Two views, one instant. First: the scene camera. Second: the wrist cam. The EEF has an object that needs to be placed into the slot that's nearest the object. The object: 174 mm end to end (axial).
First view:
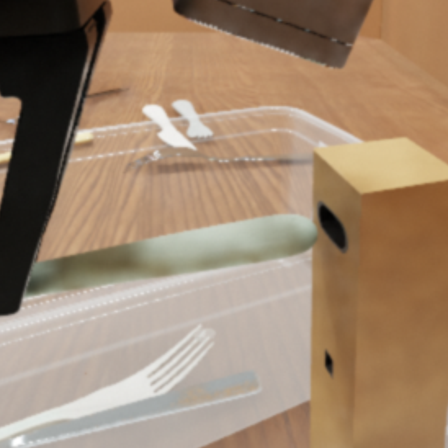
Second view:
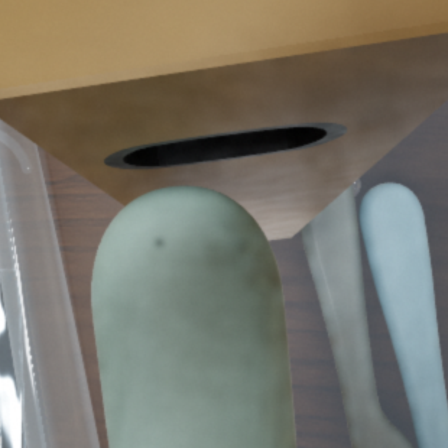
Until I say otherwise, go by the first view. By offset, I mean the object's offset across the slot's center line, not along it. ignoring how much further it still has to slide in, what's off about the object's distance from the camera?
it's too far

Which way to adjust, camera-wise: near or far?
Near.

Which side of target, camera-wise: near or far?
Far.
